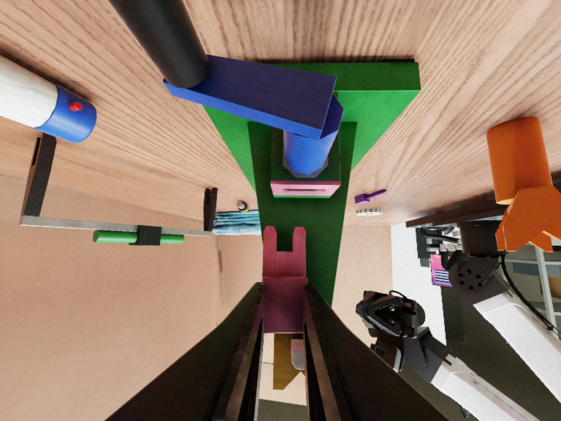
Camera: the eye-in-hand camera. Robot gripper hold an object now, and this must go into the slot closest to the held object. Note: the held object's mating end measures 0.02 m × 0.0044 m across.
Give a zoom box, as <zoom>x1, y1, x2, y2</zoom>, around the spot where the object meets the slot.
<zoom>170, 160, 420, 410</zoom>
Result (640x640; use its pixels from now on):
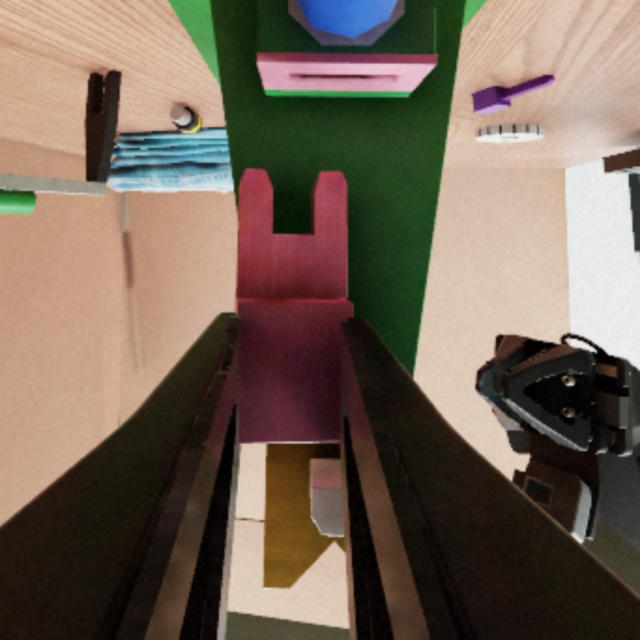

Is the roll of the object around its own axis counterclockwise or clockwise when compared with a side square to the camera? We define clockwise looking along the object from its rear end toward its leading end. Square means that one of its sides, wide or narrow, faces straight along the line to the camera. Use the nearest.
clockwise

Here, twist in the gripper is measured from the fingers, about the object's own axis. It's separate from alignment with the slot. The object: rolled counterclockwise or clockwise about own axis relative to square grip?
clockwise

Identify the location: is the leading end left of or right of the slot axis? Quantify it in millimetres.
9 mm left

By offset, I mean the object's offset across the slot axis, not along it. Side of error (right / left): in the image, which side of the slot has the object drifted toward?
Left

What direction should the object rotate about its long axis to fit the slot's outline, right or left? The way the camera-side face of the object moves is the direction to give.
left

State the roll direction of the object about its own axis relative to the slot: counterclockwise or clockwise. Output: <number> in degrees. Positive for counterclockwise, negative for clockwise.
-8.2
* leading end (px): [293, 171]
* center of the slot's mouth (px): [341, 78]
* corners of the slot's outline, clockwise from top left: [288, 74], [398, 75], [393, 82], [288, 81]
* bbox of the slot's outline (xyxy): [288, 74, 398, 82]
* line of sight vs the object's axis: 84.6°
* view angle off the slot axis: 75.2°

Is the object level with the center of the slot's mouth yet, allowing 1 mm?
no
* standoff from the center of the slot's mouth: 18 mm
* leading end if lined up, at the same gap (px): [341, 172]
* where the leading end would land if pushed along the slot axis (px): [294, 77]
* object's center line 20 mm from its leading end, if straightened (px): [291, 279]
